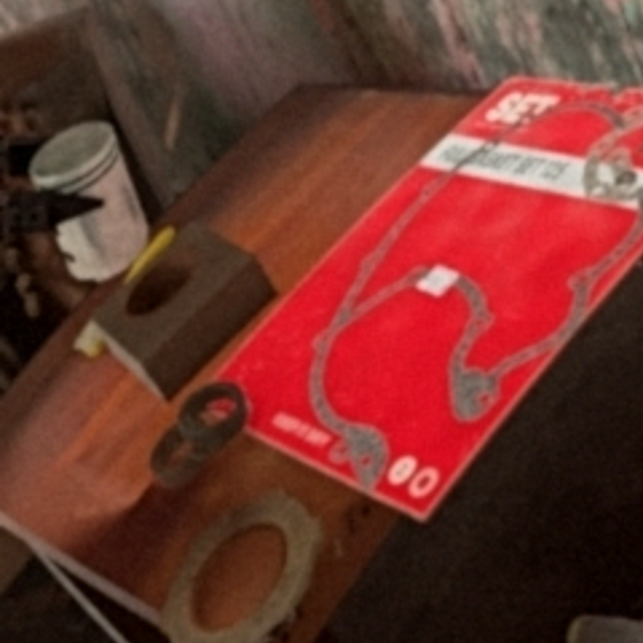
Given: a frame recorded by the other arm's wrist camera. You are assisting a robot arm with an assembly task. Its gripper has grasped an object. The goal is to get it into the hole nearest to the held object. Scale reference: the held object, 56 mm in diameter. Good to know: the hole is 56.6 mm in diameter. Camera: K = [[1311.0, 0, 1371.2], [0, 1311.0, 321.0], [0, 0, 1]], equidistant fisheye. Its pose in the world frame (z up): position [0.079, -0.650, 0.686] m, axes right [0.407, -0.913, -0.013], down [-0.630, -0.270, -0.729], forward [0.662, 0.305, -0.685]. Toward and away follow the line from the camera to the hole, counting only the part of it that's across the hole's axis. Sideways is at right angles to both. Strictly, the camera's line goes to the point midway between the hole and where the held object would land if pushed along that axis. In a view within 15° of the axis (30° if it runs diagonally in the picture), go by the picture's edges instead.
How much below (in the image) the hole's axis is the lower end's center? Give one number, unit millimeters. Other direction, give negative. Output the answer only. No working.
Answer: +16.5
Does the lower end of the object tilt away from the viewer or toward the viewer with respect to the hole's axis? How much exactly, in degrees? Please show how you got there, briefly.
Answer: If it were straight, the object would be seen about 70° from end-on
It's seen about 62° from end-on
Its top leans 70 - 62 = 8° toward the viewer, so its lower end points away from the viewer
Answer: away, 8°
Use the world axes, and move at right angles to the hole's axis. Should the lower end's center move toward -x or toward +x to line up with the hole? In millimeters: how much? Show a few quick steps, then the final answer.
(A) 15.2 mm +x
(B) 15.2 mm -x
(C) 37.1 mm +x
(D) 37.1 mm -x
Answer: Move toward the bottom of the picture ≈ -16.5 mm, along [-1.00, 0.09, 0.00]
Move away from the viewer ≈ -14.0 mm, along [0.09, 1.00, 0.00]
x: -16.5 × -1.0 + -14.0 × 0.09 = 15.2 mm
Answer: A
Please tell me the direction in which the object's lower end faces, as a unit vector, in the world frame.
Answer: [-0.14, 0.15, -0.98]
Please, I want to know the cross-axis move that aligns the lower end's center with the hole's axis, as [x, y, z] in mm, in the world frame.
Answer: [15.2, -15.4, 0.0]
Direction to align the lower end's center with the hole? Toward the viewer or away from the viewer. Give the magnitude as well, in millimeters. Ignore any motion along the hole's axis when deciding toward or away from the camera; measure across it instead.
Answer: Unclear from this view: somewhere between 21.0 mm toward and 3.0 mm toward. I'd look again from closer, or from another side.
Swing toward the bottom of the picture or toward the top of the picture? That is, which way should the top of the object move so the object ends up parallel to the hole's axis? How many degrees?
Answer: down, 9°
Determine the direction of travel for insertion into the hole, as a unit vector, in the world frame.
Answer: [0.00, 0.00, -1.00]
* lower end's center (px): x=109, y=250
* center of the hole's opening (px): x=160, y=283
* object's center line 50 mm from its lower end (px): x=81, y=178
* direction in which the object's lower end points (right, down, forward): [-0.18, 0.76, 0.62]
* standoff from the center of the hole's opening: 32.1 mm
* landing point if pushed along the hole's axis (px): x=136, y=292
